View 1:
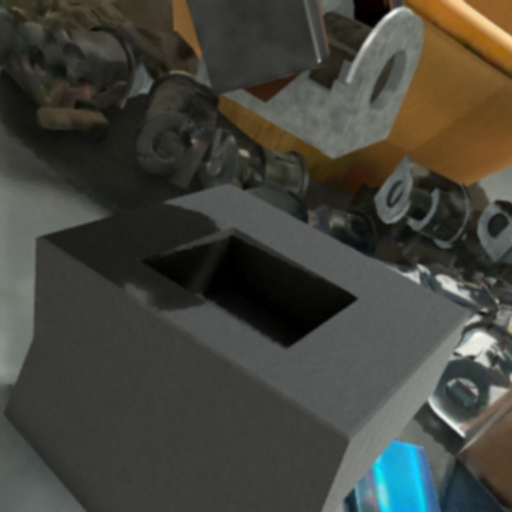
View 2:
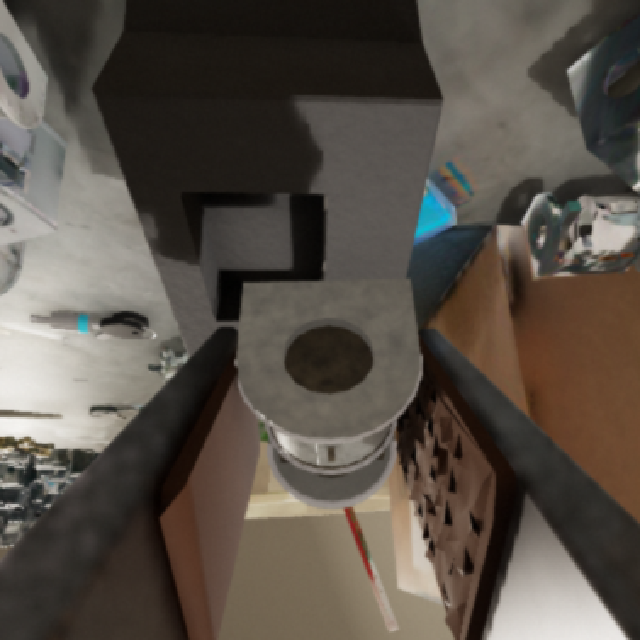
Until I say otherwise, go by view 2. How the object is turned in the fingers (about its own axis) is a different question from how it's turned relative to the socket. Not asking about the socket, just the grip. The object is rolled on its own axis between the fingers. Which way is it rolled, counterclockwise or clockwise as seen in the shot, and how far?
Counterclockwise, 2.2°
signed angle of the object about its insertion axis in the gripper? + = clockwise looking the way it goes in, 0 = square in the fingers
-2.2°
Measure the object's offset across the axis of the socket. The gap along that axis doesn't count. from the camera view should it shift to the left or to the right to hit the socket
to the left
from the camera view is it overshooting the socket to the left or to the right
to the right
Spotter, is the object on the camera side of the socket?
Yes
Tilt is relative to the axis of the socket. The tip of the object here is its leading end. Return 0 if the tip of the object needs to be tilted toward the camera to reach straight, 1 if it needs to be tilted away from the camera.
1
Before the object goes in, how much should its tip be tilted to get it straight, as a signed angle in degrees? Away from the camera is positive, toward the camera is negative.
+5.1°
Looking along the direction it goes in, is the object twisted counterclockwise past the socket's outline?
Yes.
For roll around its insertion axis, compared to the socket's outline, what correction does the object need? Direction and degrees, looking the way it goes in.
Clockwise 2.7°
